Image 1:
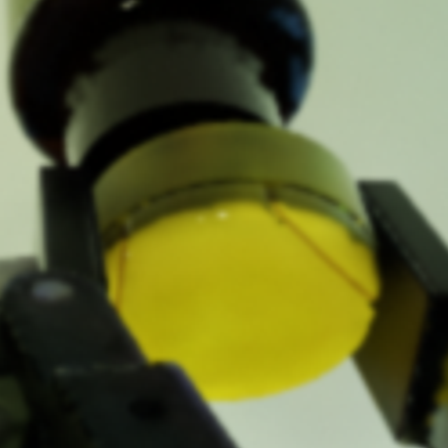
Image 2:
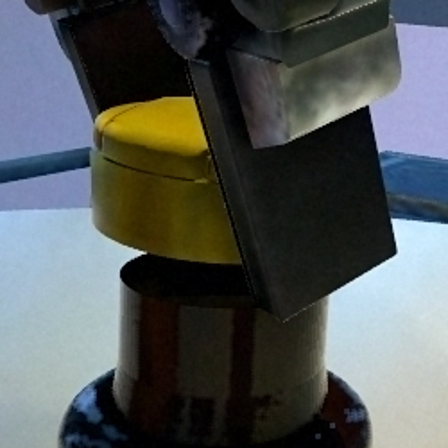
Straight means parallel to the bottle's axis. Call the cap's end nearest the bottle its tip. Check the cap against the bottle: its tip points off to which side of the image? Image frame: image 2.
Left
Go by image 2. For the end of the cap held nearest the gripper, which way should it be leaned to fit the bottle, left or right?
left
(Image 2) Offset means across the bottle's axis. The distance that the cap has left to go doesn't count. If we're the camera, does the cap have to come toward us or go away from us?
toward us
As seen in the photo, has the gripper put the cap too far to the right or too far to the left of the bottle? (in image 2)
It has put it too far to the left.
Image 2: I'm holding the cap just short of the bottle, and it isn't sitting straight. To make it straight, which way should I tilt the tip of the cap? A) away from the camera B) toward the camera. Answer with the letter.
B
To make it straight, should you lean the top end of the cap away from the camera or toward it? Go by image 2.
away
